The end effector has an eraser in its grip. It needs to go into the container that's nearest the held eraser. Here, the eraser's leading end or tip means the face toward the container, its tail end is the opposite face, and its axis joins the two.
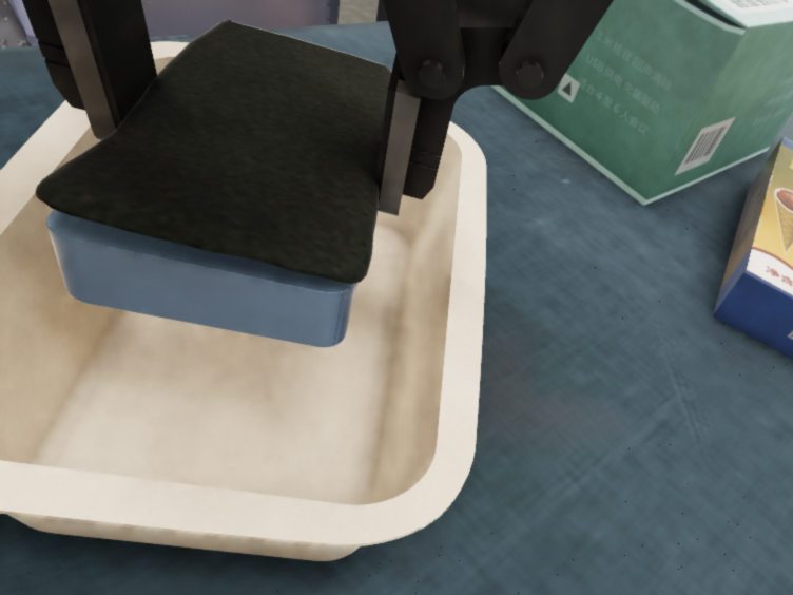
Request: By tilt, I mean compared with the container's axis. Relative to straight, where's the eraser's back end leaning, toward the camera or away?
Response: It's leaning away from the camera.
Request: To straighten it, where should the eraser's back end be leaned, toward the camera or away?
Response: It should be leaned toward the camera.
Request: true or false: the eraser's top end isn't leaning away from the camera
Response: false
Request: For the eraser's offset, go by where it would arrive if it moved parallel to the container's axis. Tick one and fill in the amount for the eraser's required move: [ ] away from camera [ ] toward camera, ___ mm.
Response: Toward camera, 5.5 mm
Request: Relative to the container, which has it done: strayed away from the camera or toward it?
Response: away
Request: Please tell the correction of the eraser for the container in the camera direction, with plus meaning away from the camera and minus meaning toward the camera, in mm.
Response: -5.5 mm
